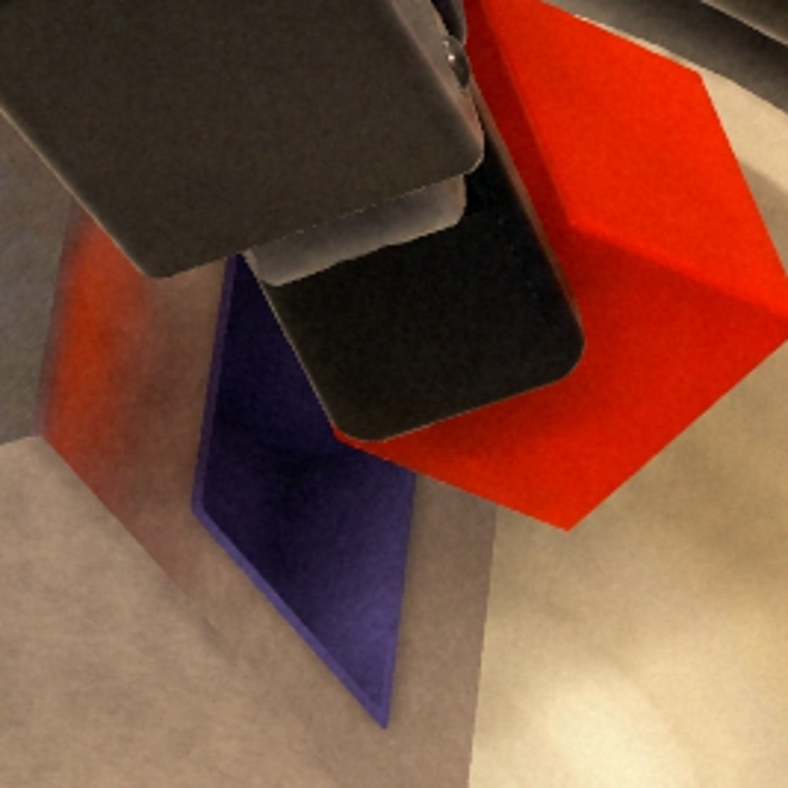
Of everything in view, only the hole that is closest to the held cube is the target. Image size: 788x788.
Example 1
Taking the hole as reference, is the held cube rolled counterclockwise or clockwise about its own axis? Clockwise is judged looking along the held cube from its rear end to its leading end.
counterclockwise

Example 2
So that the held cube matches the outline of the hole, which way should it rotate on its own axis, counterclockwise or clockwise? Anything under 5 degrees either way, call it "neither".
clockwise

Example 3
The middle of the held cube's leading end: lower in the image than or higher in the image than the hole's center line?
higher

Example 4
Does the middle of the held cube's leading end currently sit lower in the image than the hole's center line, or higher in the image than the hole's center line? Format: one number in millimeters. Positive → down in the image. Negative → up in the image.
-7

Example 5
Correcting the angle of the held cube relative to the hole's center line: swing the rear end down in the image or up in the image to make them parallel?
down

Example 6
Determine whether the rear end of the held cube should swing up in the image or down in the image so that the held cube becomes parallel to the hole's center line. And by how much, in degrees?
down, 22.5 degrees

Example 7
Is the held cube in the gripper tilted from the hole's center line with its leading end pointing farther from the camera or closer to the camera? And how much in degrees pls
farther, 2.7 degrees

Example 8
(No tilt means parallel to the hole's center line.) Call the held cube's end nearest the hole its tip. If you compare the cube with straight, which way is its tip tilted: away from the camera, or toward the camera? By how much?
Away from the camera, 2.7 degrees

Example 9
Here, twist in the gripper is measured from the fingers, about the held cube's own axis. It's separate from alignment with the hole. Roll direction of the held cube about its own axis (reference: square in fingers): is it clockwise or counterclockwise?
counterclockwise

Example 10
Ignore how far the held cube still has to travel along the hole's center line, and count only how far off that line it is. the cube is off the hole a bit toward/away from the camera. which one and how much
toward, 2 mm

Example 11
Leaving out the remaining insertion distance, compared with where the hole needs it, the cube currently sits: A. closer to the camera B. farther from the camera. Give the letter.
A

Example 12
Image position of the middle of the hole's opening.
[309, 474]

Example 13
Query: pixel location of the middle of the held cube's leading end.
[406, 358]

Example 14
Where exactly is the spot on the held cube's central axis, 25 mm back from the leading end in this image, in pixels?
[607, 179]

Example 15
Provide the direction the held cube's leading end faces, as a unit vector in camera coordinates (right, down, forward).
[-0.66, 0.59, 0.47]

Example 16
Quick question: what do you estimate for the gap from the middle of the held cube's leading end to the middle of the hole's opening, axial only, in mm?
13 mm

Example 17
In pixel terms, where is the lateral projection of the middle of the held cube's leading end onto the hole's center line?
[441, 436]

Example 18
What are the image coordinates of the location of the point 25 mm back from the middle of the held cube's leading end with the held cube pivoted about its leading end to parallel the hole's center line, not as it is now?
[665, 281]

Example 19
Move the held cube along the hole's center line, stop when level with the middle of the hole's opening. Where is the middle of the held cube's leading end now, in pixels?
[274, 397]

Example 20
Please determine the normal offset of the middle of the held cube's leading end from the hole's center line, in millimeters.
8 mm
